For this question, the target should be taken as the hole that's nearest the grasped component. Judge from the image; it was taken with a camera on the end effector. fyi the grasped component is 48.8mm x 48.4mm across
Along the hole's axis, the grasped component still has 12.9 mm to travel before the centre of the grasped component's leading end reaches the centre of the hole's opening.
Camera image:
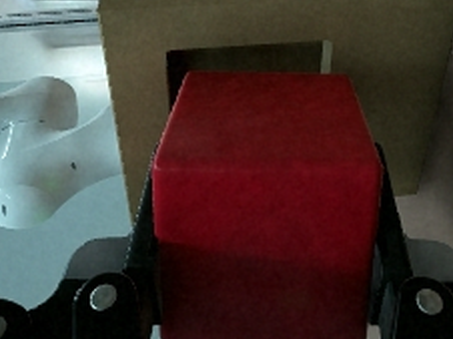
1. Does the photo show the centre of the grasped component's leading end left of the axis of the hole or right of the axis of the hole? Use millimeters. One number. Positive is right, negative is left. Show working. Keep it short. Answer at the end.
Leading end at [266, 143], hole at [249, 111]
Gap along the axis ≈ 12.9 mm
Pushed straight in, it lands at [260, 115]
Its miss has a component of 9.9 px right
Scale that way ≈ 3.07 px/mm
Offset = 9.9 / 3.07 = 3.2 mm
=> 3.2
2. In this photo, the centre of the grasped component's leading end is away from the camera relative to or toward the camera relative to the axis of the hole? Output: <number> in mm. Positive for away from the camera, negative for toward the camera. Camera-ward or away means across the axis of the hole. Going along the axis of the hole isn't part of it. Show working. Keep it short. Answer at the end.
Leading end at [266, 143], hole at [249, 111]
Gap along the axis ≈ 12.9 mm
Pushed straight in, it lands at [260, 115]
Its miss has a component of 6.3 px away from the camera
Scale that way ≈ 2.33 px/mm
Offset = 6.3 / 2.33 = 2.7 mm
=> 2.7
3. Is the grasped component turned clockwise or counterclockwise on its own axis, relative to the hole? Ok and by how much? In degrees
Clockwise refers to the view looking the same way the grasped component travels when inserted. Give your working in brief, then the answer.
Across its leading end, its midline runs from [188, 141] to [344, 144]
Matched to the hole, that would run from [188, 143] to [344, 143]
So it's rolled about 1° clockwise
=> Clockwise, 1 deg
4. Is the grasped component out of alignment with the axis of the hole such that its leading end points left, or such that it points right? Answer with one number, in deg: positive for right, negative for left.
6
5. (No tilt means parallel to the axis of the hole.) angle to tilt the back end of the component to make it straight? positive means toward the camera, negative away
-15°
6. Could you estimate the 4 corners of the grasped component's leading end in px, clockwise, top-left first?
[186, 68], [349, 71], [339, 211], [189, 209]
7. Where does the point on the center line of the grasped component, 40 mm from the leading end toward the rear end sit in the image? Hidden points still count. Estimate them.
[265, 232]
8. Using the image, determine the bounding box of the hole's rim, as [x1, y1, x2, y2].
[163, 39, 332, 175]
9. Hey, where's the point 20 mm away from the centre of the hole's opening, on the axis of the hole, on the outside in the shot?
[257, 156]
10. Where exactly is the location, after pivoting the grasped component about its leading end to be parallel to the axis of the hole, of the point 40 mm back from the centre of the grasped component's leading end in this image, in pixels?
[290, 260]
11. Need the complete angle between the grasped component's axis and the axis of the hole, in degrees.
16 deg
